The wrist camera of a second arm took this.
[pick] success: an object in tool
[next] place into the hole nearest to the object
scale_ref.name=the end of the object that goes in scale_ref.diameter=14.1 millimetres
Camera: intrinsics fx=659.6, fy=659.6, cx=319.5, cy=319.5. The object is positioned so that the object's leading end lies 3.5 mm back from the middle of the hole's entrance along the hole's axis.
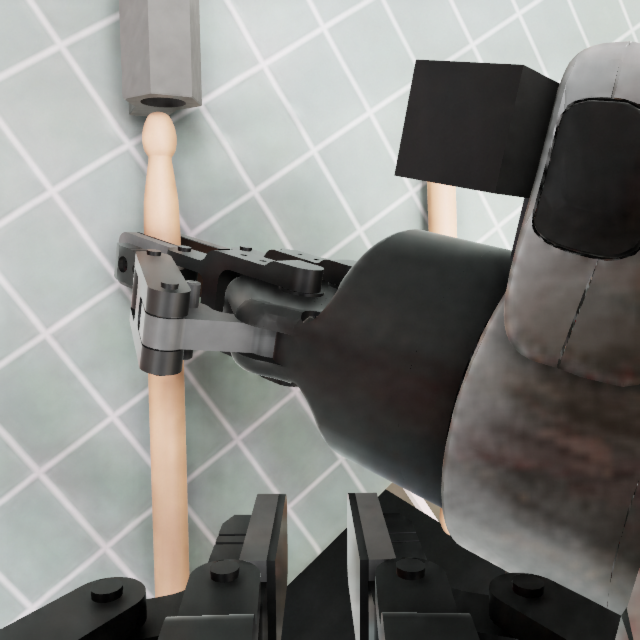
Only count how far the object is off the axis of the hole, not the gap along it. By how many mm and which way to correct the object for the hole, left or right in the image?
2 mm right
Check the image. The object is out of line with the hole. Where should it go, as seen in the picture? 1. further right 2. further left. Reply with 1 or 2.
1
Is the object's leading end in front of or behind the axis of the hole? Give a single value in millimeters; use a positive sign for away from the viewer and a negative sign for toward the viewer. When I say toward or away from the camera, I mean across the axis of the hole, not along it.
2
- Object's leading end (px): (158, 112)
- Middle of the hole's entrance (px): (163, 102)
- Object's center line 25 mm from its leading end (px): (160, 174)
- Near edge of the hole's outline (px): (163, 97)
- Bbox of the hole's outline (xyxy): [140, 97, 186, 107]
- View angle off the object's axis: 79 degrees
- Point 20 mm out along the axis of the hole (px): (165, 152)
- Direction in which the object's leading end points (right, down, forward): [0.00, -0.99, -0.11]
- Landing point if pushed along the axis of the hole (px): (158, 103)
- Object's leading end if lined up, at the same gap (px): (163, 111)
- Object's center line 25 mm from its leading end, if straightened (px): (160, 174)
